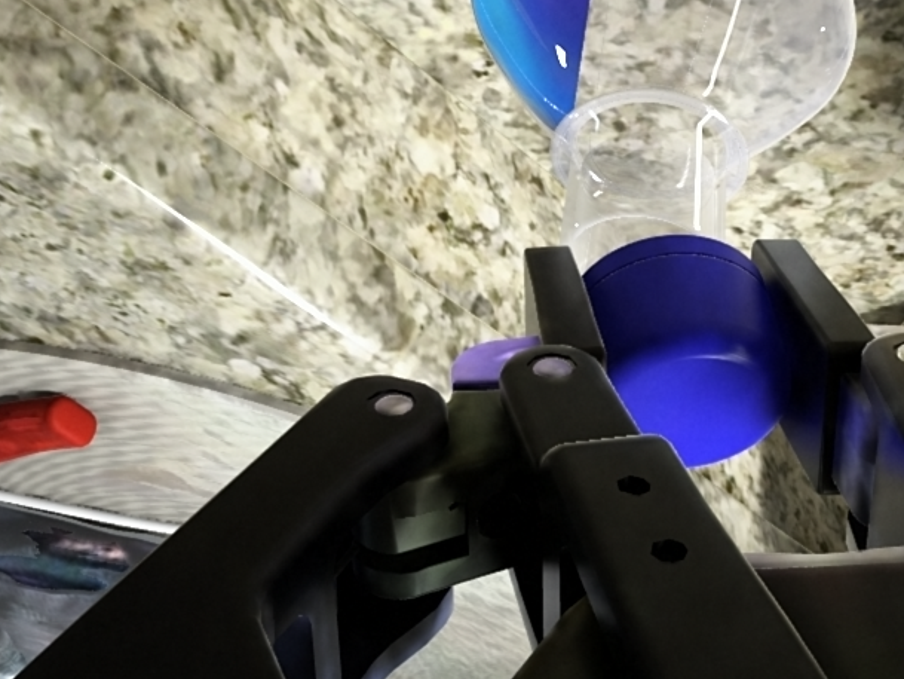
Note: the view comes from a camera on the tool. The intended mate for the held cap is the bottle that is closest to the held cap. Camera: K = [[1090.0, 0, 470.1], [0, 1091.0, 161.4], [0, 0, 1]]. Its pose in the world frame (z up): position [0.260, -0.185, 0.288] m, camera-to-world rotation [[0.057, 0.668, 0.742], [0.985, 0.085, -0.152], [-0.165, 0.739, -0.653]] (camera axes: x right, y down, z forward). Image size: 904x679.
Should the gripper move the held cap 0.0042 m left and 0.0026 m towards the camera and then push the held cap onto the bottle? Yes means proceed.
No. Swing the held cap's rear end 11.9° left and 10.1° away from the camera, pivoting on its leading end. Then make that move, and guide it straight on.

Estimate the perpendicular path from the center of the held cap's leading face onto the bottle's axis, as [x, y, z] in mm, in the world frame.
[-2.5, -4.2, 0.0]

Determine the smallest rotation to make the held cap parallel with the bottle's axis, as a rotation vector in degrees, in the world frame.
[12, 10, 0]

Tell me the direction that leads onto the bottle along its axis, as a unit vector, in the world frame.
[0.00, 0.00, -1.00]

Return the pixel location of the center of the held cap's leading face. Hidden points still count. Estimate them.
[665, 307]

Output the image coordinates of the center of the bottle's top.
[640, 262]

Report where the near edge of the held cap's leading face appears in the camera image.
[667, 233]

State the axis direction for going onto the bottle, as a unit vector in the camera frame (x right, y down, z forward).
[0.17, -0.74, 0.65]

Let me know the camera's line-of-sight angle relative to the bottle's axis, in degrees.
53.1

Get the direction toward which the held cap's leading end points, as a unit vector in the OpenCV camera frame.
[-0.03, -0.61, 0.79]

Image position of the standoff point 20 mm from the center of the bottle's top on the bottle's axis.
[631, 376]

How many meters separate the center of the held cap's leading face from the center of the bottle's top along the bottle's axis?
0.0062 m

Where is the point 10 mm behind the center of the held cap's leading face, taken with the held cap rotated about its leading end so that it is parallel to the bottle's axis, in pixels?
[661, 365]

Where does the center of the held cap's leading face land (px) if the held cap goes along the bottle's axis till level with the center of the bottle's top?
[667, 274]
